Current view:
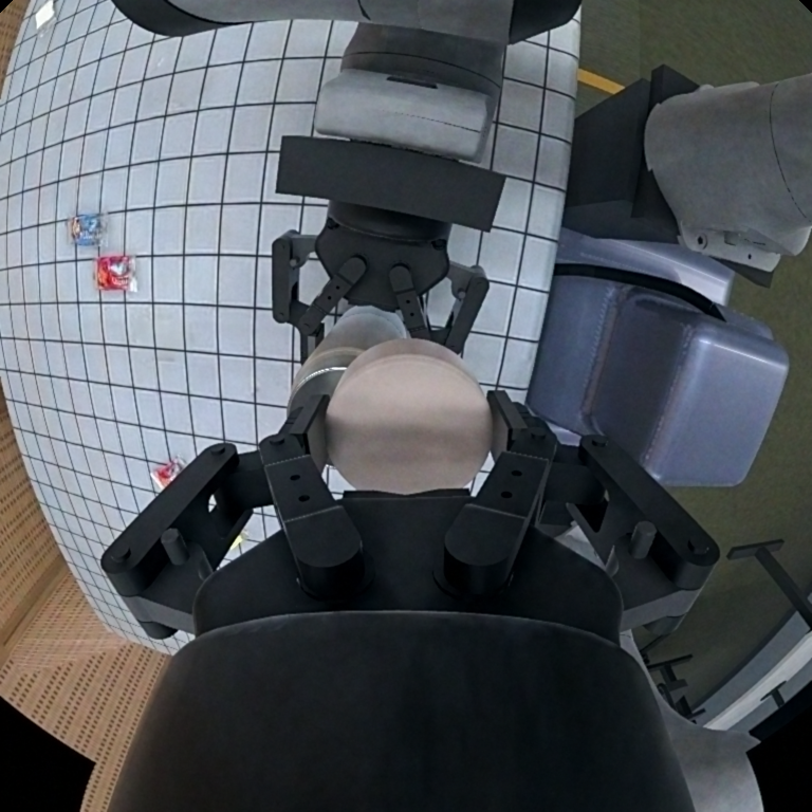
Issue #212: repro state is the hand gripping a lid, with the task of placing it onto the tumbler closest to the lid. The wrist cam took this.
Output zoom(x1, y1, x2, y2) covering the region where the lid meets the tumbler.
zoom(220, 220, 620, 620)
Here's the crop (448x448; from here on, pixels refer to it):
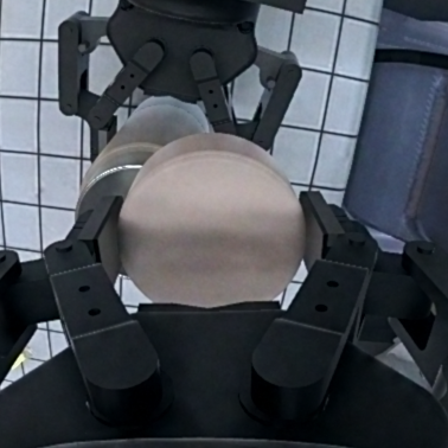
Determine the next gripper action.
Move the lid 28.7 mm left and 19.1 mm to the far side. Then slide it straight on.
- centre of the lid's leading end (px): (211, 214)
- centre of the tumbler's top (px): (137, 227)
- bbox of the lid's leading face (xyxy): [128, 132, 294, 284]
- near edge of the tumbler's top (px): (145, 165)
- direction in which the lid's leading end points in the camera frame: [0.00, -0.40, 0.92]
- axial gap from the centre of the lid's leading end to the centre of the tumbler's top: 16.0 mm
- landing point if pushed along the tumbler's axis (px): (211, 198)
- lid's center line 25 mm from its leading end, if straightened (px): (212, 245)
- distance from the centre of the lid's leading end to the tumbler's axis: 34.5 mm
